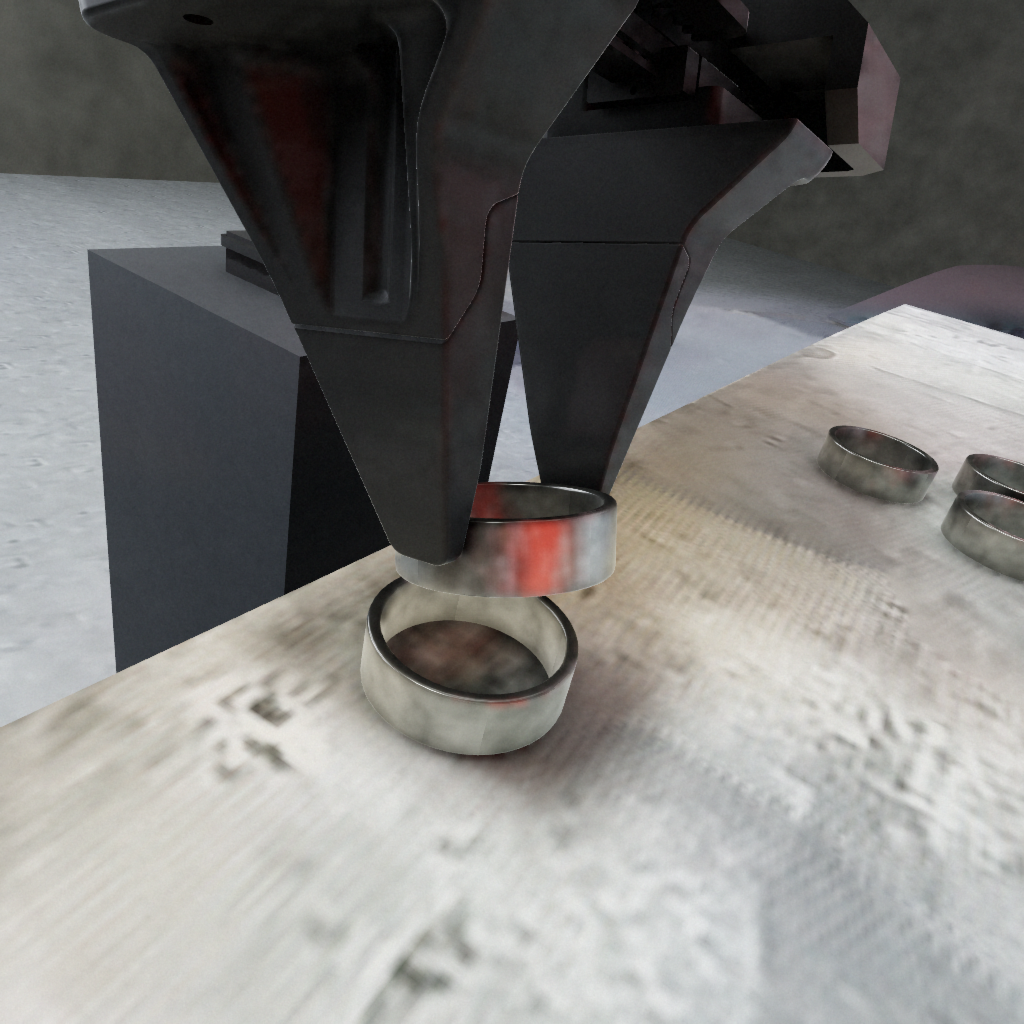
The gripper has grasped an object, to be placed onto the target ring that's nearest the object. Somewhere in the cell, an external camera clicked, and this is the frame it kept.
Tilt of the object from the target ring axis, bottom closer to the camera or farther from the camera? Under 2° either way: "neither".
Closer
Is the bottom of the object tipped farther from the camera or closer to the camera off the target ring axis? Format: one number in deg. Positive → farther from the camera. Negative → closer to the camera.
-17
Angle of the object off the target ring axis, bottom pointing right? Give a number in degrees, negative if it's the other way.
12
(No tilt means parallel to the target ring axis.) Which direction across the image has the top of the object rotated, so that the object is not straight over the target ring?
Left
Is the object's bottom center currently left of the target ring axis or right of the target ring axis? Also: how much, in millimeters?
2.8 mm right
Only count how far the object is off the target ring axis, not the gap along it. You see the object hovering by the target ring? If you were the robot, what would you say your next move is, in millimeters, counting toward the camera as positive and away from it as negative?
+3.6 mm
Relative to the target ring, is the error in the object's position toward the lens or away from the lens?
Away from the lens
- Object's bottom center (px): (505, 565)
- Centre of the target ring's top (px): (475, 625)
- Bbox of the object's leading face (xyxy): [395, 540, 615, 598]
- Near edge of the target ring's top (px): (457, 699)
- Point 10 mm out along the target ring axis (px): (485, 580)
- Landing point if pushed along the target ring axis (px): (493, 617)
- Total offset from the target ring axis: 4.6 mm
